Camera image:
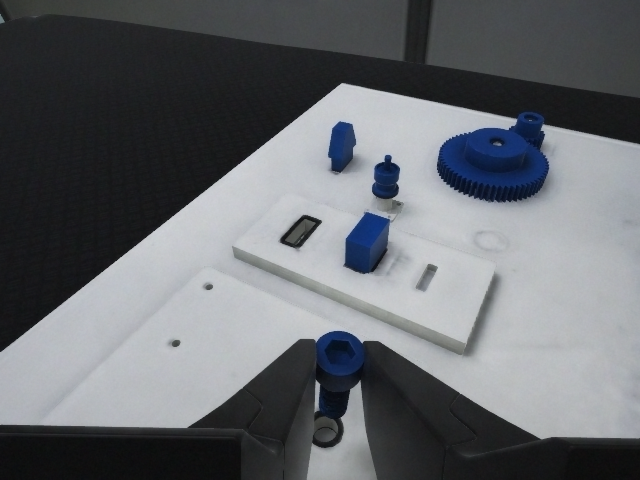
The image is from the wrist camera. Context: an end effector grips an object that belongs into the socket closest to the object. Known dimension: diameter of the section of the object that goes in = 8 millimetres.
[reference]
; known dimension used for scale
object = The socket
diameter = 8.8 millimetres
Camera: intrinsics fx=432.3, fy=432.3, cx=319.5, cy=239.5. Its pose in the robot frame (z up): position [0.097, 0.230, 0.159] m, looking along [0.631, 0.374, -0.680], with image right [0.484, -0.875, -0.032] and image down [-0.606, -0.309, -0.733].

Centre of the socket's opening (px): [324, 428]
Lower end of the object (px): [332, 405]
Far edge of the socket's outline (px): [324, 415]
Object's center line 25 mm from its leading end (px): [338, 358]
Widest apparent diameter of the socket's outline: 27 px
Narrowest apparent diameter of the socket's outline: 26 px
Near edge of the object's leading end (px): [333, 420]
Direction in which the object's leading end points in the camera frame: [-0.04, 0.73, 0.68]
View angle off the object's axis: 26 degrees

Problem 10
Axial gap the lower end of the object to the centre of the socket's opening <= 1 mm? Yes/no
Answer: No
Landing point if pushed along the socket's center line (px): [333, 443]

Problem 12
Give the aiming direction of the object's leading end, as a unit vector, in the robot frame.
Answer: [-0.03, 0.07, -1.00]

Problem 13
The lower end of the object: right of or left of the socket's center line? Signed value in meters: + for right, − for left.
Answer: 0.0027

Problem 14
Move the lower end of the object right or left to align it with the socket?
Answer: Left

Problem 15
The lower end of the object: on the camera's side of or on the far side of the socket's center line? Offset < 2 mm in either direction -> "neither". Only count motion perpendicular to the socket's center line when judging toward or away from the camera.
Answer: Camera's side

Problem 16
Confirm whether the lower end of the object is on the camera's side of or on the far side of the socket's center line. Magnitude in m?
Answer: Camera's side, 0.0049 m

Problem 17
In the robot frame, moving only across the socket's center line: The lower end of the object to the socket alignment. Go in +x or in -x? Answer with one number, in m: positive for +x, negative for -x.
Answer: 0.0028

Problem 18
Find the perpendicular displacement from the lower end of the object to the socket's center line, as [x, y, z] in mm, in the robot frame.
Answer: [2.8, 4.8, 0.0]

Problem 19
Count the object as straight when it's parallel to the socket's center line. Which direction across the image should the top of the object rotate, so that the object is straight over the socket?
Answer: Left

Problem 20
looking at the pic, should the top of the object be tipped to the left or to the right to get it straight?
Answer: left
